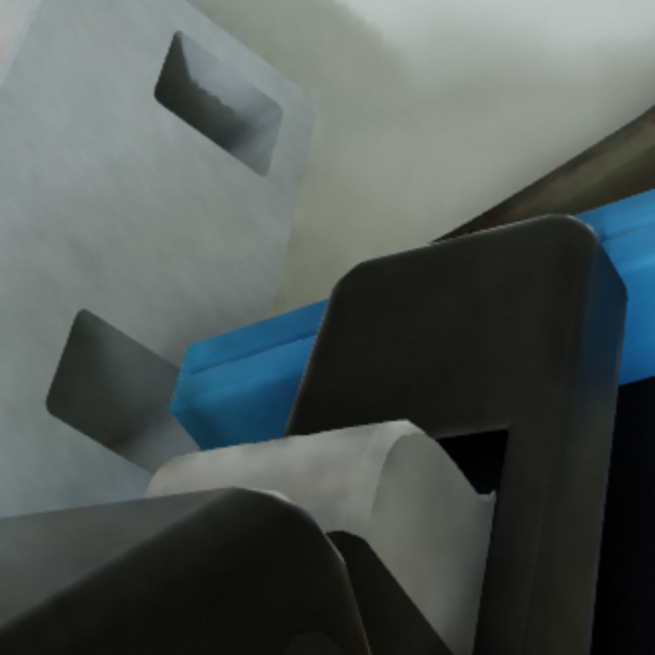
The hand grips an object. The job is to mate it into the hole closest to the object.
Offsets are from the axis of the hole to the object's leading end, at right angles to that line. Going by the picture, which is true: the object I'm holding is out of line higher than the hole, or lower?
lower
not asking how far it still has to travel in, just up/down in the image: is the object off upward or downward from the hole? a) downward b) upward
a
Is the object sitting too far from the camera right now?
Yes
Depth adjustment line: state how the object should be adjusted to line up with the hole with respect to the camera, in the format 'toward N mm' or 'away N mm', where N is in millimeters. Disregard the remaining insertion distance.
toward 4.8 mm
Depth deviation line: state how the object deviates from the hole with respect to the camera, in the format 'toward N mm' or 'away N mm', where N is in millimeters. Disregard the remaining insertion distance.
away 4.8 mm
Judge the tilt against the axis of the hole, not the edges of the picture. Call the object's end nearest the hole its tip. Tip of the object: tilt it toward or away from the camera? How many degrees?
Away, 16°
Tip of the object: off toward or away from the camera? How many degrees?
Toward, 16°
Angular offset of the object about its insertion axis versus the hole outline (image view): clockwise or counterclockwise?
clockwise
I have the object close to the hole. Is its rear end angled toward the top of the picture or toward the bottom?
Bottom
